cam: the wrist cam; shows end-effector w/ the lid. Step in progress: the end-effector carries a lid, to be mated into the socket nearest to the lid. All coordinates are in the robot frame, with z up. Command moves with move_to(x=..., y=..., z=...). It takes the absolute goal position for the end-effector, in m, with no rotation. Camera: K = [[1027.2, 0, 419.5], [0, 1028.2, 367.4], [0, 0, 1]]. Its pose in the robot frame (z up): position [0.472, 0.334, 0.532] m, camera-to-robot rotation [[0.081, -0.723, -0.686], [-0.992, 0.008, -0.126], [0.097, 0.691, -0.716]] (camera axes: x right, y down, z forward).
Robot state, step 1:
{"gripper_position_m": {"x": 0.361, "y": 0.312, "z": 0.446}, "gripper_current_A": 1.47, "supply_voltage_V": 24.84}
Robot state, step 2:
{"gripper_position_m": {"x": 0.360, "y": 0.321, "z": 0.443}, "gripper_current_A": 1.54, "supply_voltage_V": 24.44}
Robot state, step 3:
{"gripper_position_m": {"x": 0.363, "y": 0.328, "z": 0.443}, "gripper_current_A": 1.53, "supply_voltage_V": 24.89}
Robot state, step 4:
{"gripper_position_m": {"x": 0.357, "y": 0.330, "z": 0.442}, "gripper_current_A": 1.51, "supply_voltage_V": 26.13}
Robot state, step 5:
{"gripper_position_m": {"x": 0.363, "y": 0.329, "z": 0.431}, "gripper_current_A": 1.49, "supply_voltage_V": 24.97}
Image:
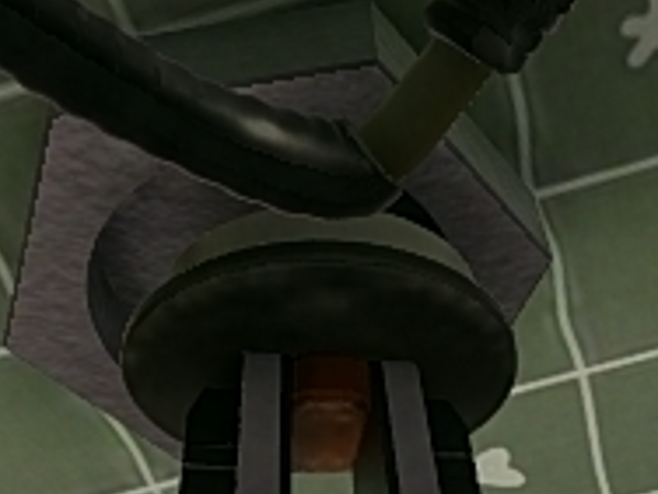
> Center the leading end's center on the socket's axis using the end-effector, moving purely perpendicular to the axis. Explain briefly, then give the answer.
Now at {"x": 0.363, "y": 0.329, "z": 0.431}
Move by {"x": -0.005, "y": 0.007, "z": 0.000}
x: 0.363 - 0.005 = 0.358
y: 0.329 + 0.007 = 0.336
z: 0.431 + 0.000 = 0.431
=> move_to(x=0.358, y=0.336, z=0.431)

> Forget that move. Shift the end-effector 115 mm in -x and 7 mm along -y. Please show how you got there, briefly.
Now at {"x": 0.363, "y": 0.329, "z": 0.431}
Move by {"x": -0.115, "y": -0.007, "z": 0.000}
x: 0.363 - 0.115 = 0.248
y: 0.329 - 0.007 = 0.322
z: 0.431 + 0.000 = 0.431
=> move_to(x=0.248, y=0.322, z=0.431)
